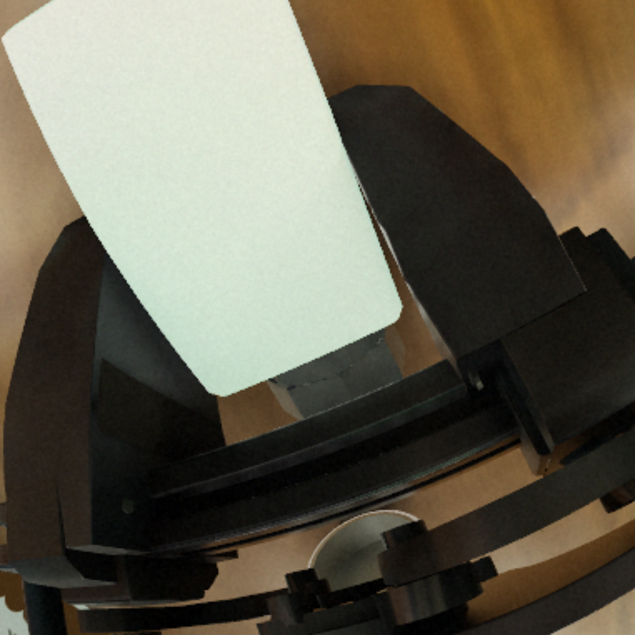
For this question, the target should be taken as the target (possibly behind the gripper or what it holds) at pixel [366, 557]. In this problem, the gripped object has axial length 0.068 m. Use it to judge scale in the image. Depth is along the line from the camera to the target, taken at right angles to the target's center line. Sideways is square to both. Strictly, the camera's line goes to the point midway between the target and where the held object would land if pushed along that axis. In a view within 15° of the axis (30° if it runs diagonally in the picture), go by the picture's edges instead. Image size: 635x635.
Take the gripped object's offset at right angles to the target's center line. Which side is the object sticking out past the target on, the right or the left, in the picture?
right
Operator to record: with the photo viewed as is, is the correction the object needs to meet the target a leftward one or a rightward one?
Leftward
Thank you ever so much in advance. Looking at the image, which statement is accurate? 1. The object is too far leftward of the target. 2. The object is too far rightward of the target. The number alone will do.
2
